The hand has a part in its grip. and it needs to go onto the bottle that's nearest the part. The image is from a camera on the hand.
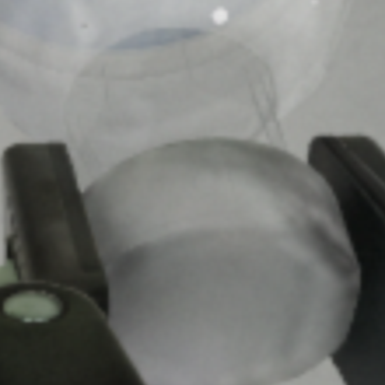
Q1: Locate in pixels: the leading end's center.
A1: [196, 230]

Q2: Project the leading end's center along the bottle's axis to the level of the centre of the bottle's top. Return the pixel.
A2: [185, 176]

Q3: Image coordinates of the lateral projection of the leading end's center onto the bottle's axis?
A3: [191, 216]

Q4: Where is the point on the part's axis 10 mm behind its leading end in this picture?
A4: [213, 303]

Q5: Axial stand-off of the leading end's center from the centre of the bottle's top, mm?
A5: 9.1 mm

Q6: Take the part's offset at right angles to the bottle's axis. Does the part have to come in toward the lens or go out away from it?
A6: in

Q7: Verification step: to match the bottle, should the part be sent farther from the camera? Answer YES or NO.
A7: NO

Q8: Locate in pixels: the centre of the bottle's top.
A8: [180, 162]

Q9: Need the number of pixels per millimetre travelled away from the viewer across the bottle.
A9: 6.9

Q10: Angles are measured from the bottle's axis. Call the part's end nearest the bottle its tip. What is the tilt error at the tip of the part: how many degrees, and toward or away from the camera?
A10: 7° toward the camera

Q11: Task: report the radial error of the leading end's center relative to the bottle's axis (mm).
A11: 2.0
